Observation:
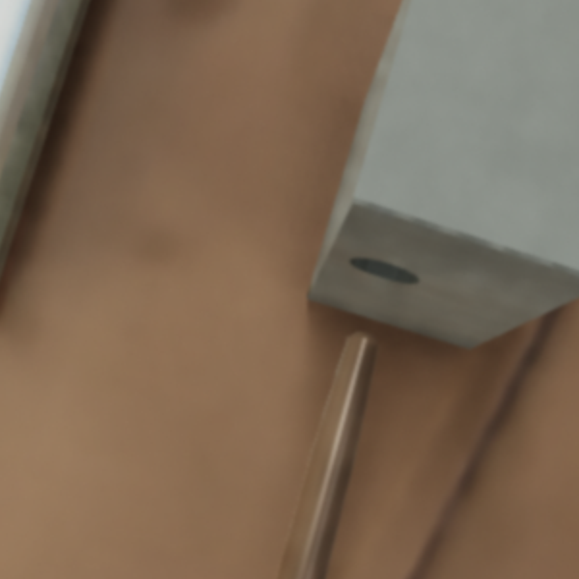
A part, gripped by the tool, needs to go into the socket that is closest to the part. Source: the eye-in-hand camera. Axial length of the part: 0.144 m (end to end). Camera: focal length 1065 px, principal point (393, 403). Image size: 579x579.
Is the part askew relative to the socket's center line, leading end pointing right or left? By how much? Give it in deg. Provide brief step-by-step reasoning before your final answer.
Leading end at (365, 333)
30 mm back along its center line: (320, 505)
If it were straight, that would be at (316, 504)
The difference has a component of 4.3 px right
At about 5.97 px/mm, that's 4.3 / 5.97 = 0.7 mm
Its rear end leans asin(0.7 / 30) = 1° that way, so its leading end points left
=> left, 1°
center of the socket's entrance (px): (385, 271)
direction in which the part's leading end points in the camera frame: [0.25, -0.96, 0.09]
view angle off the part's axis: 81°
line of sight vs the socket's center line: 78°
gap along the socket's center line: 12.4 mm
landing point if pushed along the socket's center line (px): (385, 265)
